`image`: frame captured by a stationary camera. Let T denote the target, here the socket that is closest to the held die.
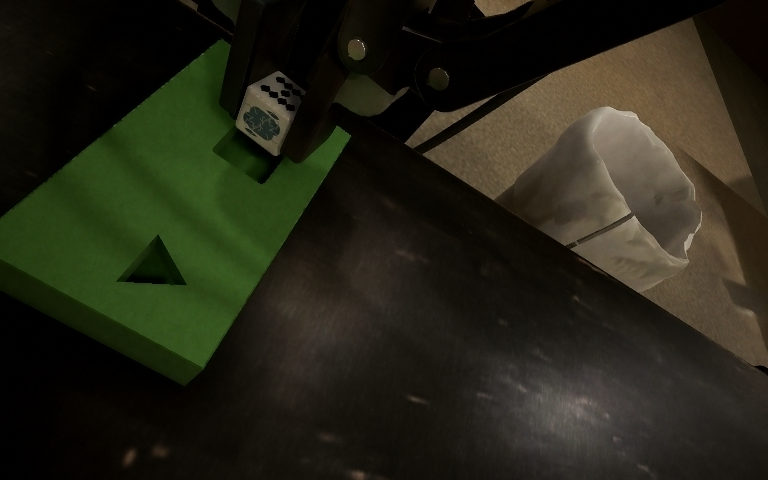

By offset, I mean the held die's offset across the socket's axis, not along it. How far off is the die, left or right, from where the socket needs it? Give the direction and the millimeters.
2.1 mm right
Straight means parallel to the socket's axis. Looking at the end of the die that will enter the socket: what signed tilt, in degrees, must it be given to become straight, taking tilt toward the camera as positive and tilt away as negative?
-8°
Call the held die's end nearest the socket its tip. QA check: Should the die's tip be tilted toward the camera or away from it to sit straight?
The tip should be tilted 8° away from the camera.
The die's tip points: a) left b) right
b
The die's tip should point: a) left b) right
a
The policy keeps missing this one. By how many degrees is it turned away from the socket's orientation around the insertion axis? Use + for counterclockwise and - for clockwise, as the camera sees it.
-9°
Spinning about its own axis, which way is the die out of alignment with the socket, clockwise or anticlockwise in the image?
It's out clockwise.
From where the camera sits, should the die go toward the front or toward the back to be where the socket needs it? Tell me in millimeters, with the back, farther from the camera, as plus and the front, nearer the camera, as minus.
-4.1 mm
